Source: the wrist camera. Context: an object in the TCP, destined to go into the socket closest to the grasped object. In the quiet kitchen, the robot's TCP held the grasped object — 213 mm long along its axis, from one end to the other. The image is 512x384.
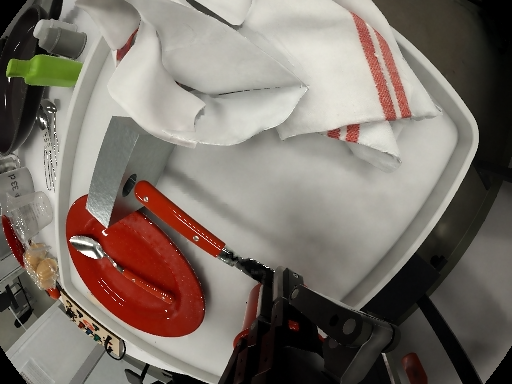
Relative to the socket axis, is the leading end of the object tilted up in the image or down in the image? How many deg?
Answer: Up, 2.6 degrees
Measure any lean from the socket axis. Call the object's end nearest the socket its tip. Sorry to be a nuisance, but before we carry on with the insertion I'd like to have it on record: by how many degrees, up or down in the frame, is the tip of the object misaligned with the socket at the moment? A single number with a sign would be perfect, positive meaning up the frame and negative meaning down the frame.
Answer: +2.6°
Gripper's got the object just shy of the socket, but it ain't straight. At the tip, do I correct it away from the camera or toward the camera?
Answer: Toward
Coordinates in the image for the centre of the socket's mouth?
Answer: [129, 185]
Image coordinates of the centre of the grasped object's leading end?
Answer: [136, 185]
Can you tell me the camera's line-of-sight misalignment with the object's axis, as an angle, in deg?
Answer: 62.4 degrees
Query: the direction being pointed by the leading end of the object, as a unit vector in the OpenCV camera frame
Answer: [-0.82, -0.57, -0.01]
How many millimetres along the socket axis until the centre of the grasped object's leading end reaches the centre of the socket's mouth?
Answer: 5.3 mm
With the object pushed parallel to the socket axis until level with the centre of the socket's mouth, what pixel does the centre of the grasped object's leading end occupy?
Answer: [131, 181]
